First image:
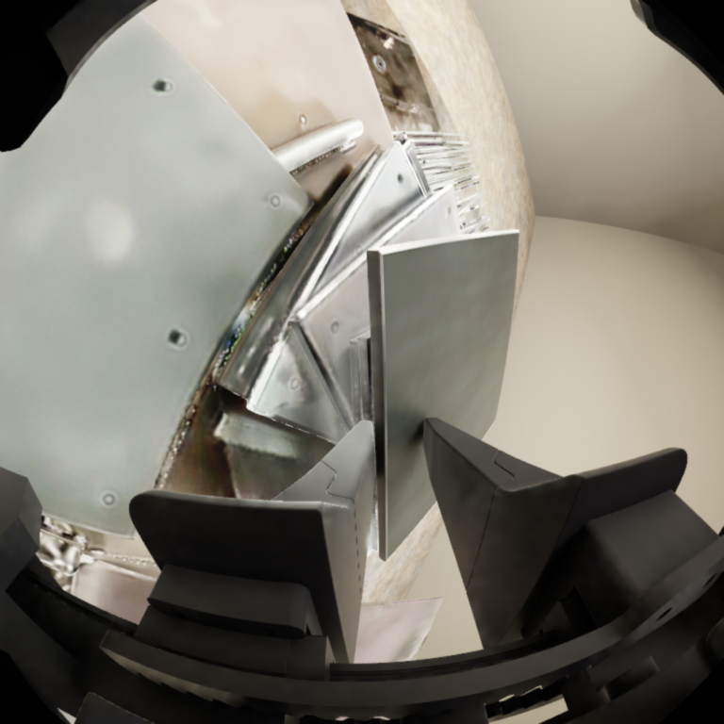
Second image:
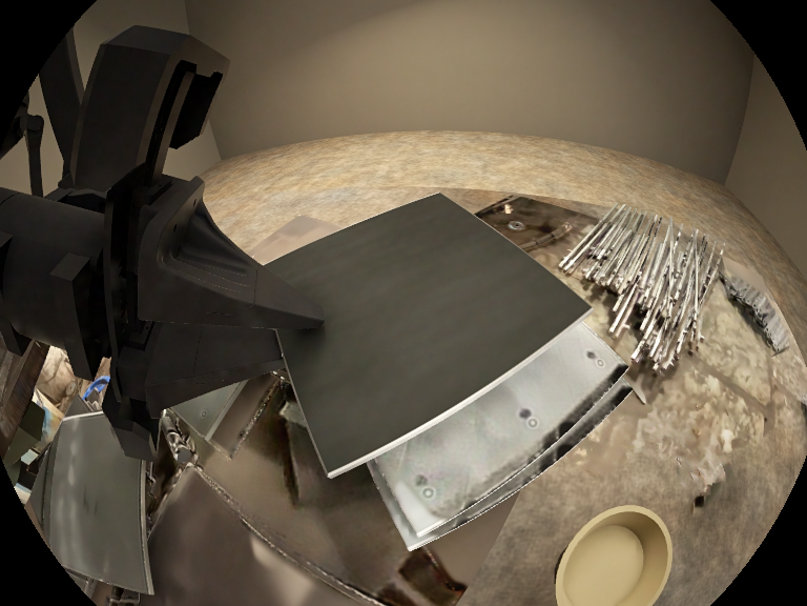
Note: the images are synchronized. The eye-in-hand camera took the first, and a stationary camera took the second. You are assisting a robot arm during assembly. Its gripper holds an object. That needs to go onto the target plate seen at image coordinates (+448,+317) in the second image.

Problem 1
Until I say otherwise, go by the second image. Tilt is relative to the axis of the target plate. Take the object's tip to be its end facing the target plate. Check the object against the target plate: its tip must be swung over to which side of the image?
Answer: Left
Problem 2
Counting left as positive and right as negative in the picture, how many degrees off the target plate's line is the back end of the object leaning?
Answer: 3°
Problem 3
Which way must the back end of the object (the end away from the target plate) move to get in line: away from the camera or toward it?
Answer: Away from the camera
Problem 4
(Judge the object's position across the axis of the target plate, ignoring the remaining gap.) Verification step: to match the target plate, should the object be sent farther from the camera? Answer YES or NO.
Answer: NO
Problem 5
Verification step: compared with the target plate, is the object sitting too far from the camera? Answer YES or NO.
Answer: YES
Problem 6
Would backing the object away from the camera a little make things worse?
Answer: Yes
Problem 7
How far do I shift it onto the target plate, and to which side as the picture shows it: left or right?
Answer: 21.2 mm to the right
